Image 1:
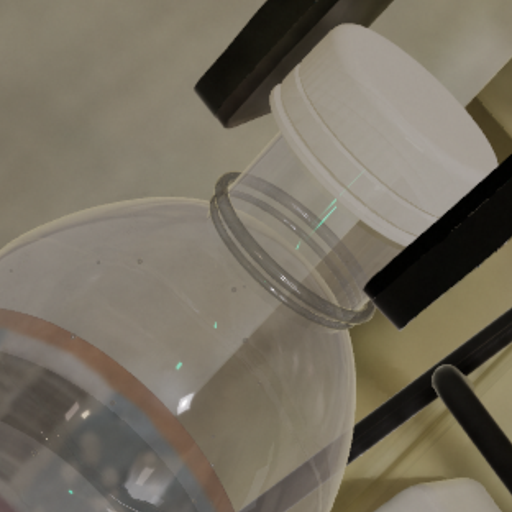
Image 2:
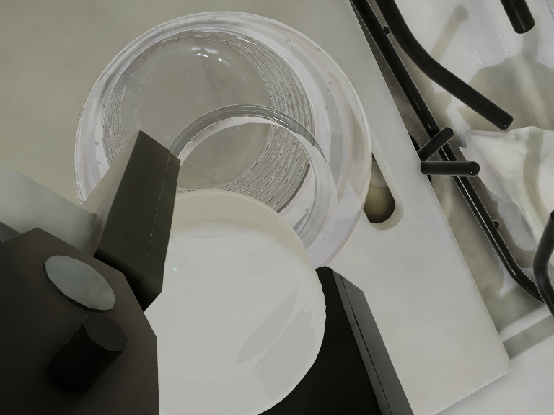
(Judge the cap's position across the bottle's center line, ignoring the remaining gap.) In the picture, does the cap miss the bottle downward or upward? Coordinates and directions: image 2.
It misses downward in the picture.

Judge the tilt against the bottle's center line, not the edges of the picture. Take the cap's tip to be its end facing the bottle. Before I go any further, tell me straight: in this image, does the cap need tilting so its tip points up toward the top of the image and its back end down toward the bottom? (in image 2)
No

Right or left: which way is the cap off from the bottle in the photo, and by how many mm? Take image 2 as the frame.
Left, 6.9 mm

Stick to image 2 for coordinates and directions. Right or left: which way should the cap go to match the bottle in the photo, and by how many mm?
Right, 6.9 mm
